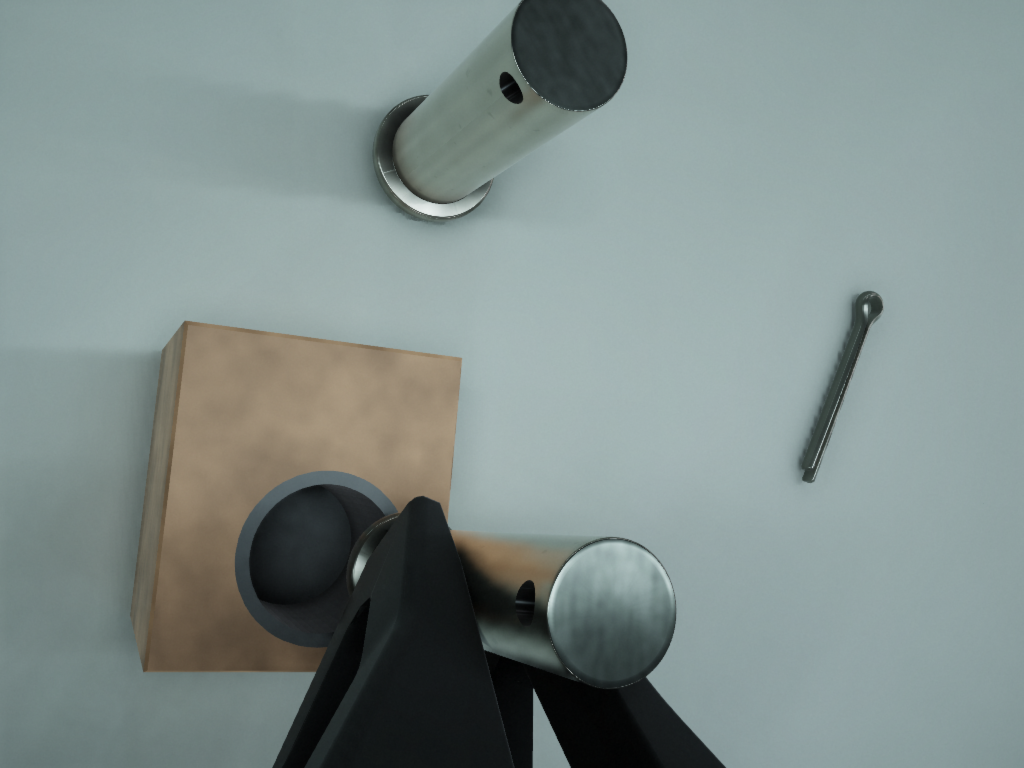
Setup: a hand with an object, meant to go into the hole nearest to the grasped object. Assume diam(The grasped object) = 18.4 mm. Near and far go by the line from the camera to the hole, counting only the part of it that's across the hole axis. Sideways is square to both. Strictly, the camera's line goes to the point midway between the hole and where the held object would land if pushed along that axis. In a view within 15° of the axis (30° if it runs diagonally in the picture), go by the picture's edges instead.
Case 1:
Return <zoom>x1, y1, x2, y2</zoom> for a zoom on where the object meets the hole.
<zoom>120, 198, 690, 768</zoom>
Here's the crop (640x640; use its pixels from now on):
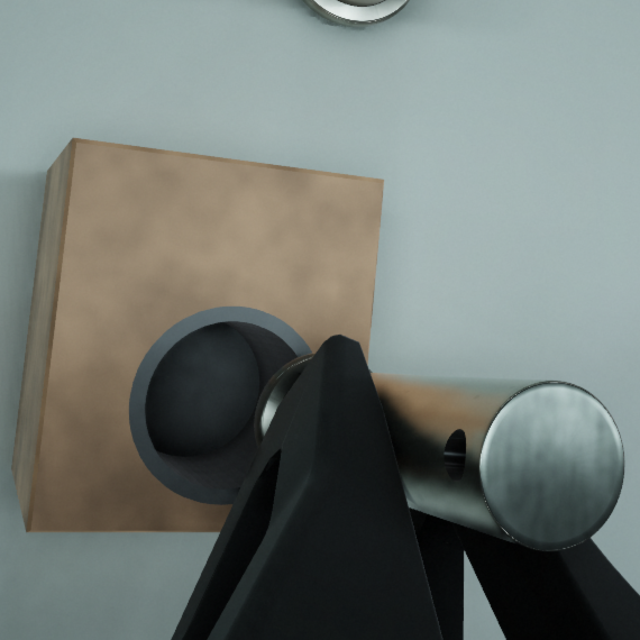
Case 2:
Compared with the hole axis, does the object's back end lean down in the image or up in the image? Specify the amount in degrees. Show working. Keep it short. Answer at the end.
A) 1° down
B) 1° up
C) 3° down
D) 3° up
Leading end at (321, 422)
50 mm back along its center line: (485, 452)
If it were straight, that would be at (484, 489)
The difference has a component of 34.0 px up in the image
At about 11.21 px/mm, that's 34.0 / 11.21 = 3.0 mm
Its back end leans asin(3.0 / 50) = 3° that way, so its leading end points down in the image
=> D
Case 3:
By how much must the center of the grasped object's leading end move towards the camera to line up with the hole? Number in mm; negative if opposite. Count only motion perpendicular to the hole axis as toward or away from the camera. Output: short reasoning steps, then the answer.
Leading end at (321, 422), hole at (230, 404)
Gap along the axis ≈ 1.5 mm
Pushed straight in, it lands at (317, 420)
Its miss has a component of 86.0 px farther from the camera
Scale that way ≈ 7.29 px/mm
Offset = 86.0 / 7.29 = 11.8 mm
=> 11.8
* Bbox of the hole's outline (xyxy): [145, 321, 310, 489]
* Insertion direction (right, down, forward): [-0.40, 0.06, 0.92]
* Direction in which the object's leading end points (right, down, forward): [-0.40, 0.12, 0.91]
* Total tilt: 4°
